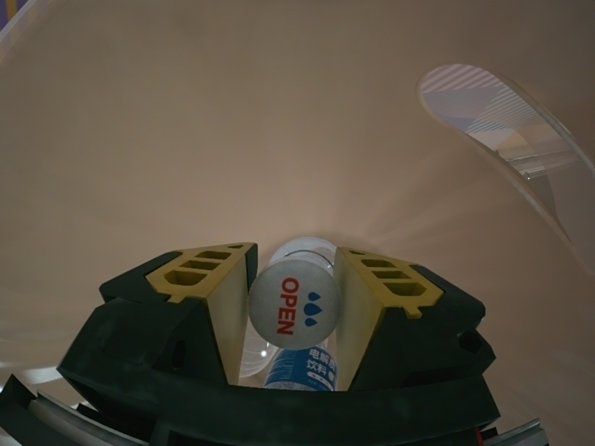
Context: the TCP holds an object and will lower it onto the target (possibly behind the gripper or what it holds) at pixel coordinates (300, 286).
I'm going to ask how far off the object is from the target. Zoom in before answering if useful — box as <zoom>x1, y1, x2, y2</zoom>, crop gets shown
<zoom>210, 230, 340, 360</zoom>
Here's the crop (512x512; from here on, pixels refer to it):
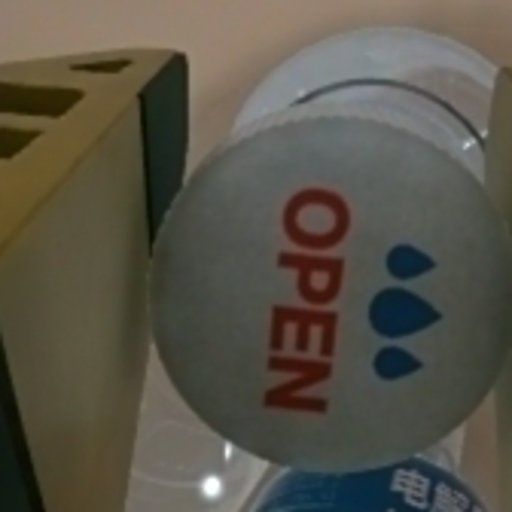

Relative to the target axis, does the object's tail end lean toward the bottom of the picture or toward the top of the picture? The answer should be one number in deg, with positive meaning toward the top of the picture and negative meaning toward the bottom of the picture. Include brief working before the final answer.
Leading end at (332, 269)
10 mm back along its center line: (333, 293)
If it were straight, that would be at (315, 284)
The difference has a component of 9.8 px toward the bottom of the picture
At about 10.44 px/mm, that's 9.8 / 10.44 = 0.9 mm
Its tail end leans asin(0.9 / 10) = 5° that way, so its leading end points toward the top of the picture
So: -5

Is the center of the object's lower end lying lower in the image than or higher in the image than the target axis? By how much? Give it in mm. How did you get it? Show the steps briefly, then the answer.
Leading end at (332, 269), target at (355, 222)
Gap along the axis ≈ 13.7 mm
Pushed straight on, it lands at (351, 253)
Its miss has a component of 30.3 px toward the bottom of the picture
Scale that way ≈ 8.56 px/mm
Offset = 30.3 / 8.56 = 3.5 mm
So: Lower, 3.5 mm

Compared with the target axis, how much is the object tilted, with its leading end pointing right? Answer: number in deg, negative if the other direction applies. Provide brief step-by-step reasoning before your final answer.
Leading end at (332, 269)
10 mm back along its center line: (333, 293)
If it were straight, that would be at (315, 284)
The difference has a component of 18.2 px right
At about 10.59 px/mm, that's 18.2 / 10.59 = 1.7 mm
Its tail end leans asin(1.7 / 10) = 10° that way, so its leading end points left
So: -10

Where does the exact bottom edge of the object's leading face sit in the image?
(332, 425)

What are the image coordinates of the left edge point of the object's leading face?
(163, 269)

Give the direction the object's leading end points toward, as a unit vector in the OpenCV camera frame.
[-0.03, 0.04, 1.00]

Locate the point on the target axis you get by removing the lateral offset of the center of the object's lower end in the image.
(336, 235)
